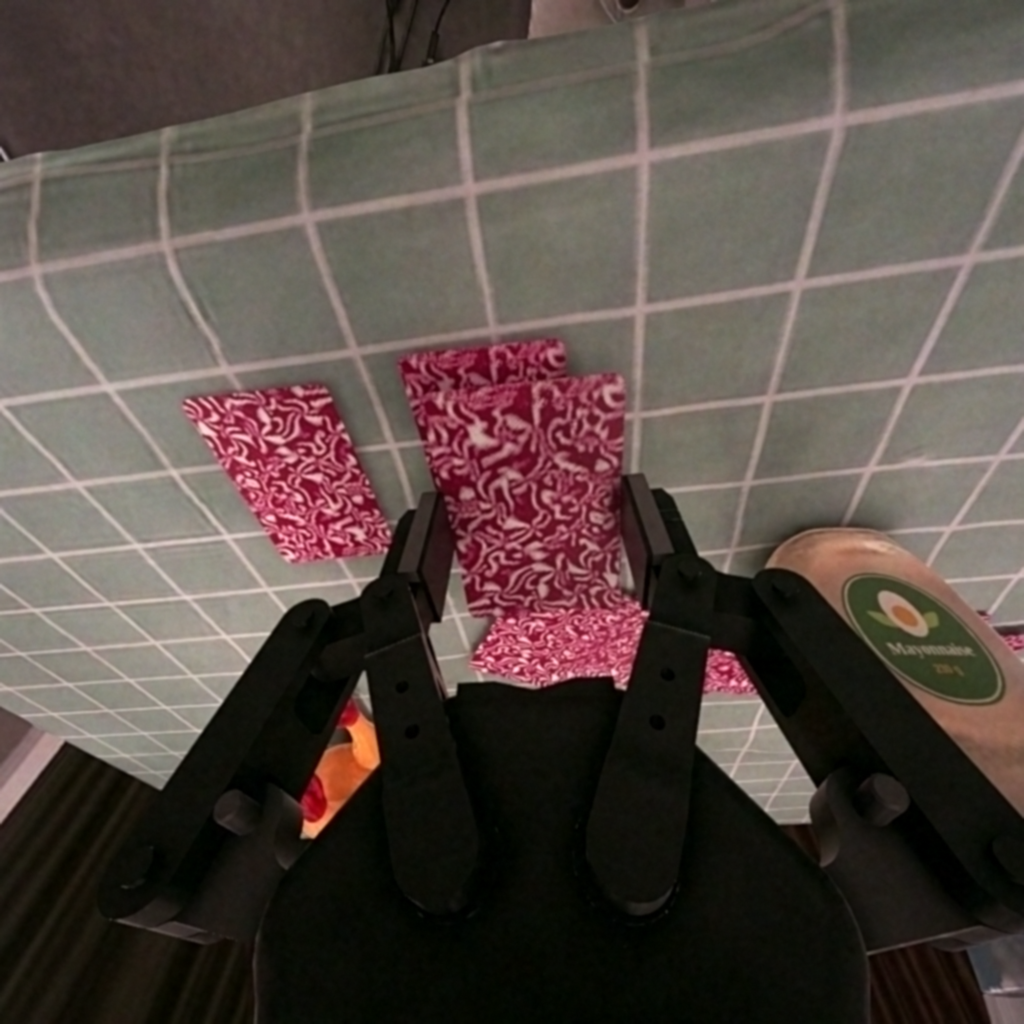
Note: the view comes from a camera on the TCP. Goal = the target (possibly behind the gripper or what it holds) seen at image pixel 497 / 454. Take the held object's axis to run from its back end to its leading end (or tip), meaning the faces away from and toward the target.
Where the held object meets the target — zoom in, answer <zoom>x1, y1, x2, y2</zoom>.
<zoom>300, 190, 740, 630</zoom>
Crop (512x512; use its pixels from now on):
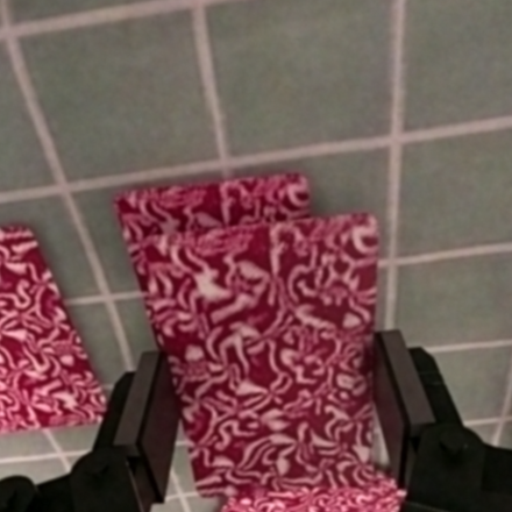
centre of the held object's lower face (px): (271, 374)
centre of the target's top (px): (229, 307)
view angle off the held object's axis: 33°
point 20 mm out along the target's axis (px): (226, 343)
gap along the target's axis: 36 mm
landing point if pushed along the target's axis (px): (269, 303)
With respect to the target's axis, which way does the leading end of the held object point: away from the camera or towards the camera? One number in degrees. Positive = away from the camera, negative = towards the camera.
8
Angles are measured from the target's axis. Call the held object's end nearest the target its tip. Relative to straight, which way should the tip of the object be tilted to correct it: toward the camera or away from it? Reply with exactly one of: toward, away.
toward
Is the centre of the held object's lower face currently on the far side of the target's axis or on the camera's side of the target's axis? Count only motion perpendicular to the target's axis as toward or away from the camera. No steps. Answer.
camera's side
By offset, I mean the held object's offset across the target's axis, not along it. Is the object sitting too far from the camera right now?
No
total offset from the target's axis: 14 mm
